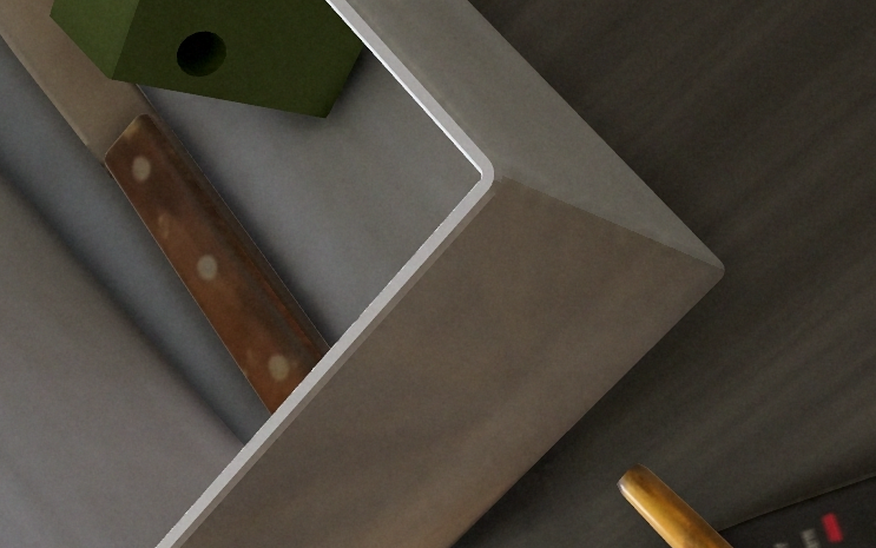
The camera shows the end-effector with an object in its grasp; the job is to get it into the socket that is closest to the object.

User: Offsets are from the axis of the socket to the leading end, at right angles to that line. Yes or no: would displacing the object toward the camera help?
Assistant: Yes
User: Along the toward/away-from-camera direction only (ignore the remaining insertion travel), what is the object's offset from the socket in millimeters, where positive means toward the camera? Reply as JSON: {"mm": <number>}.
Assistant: {"mm": -1.9}
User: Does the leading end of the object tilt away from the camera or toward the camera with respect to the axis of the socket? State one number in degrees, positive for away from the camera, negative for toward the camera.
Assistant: -0.8
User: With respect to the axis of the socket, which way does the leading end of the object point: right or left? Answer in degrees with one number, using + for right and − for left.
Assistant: -1.5
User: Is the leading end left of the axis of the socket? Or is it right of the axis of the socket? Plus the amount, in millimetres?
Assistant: right, 3.9 mm
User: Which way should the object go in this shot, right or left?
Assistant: It should go left.
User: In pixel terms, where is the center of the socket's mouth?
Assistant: (202, 54)
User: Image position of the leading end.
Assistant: (627, 473)
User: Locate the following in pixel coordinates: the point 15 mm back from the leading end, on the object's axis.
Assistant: (678, 524)
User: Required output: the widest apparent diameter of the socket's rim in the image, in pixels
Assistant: 51 px
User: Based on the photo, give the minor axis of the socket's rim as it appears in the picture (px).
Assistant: 43 px
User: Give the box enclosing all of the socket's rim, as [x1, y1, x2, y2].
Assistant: [176, 31, 226, 76]
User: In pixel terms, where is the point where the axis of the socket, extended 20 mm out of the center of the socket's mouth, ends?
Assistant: (260, 116)
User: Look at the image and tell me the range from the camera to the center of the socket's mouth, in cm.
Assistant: 22.6 cm
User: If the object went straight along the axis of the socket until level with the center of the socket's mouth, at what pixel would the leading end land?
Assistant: (220, 48)
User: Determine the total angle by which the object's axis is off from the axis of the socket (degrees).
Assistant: 1.7°
